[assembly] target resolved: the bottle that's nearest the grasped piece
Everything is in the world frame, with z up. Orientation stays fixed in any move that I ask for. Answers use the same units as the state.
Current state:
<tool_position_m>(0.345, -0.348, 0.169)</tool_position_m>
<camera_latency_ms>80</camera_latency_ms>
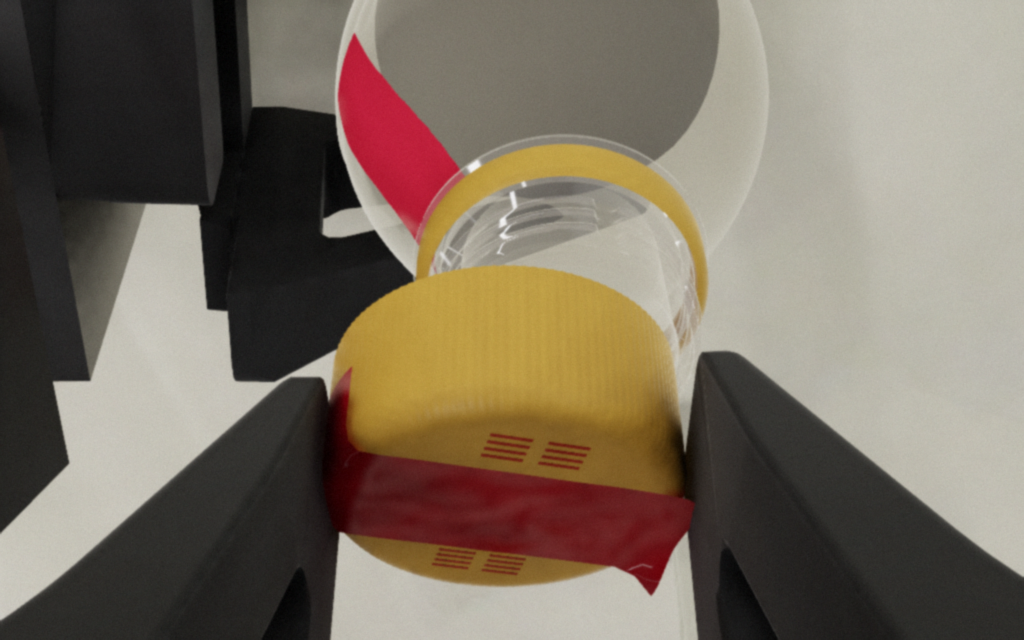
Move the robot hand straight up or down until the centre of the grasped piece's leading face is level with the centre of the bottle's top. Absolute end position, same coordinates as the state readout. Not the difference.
(0.345, -0.348, 0.161)
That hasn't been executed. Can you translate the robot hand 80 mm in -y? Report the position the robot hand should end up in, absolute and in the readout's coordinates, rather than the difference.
(0.345, -0.428, 0.169)
